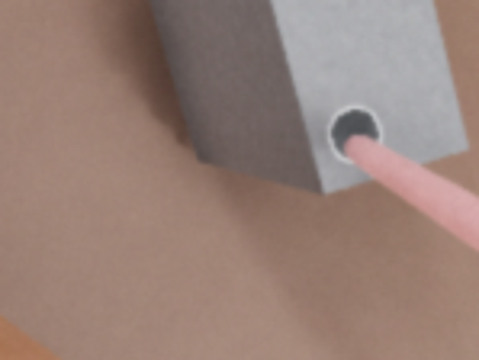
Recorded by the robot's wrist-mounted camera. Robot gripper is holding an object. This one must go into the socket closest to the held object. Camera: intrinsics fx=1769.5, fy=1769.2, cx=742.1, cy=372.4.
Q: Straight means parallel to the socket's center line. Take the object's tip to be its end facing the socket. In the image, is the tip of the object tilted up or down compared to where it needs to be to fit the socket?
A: up

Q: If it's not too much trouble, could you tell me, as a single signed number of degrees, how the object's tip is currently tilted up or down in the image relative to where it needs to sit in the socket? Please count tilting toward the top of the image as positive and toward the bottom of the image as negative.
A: +7°

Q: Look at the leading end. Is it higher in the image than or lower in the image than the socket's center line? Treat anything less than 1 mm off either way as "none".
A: Lower

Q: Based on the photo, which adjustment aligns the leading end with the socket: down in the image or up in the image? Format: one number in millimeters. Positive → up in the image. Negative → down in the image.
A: 2

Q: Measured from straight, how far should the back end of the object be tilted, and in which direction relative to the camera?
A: 4°, away from the camera

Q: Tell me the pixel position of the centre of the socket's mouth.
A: (355, 134)

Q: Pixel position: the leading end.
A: (354, 146)

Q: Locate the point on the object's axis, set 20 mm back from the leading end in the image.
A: (398, 173)

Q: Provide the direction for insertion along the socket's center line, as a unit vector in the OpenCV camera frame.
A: [-0.56, -0.18, 0.81]

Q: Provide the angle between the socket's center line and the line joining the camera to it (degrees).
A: 22

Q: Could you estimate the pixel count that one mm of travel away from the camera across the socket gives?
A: 6.5

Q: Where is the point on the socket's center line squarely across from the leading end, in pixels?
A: (357, 135)

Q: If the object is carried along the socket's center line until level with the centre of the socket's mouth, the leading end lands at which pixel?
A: (351, 145)
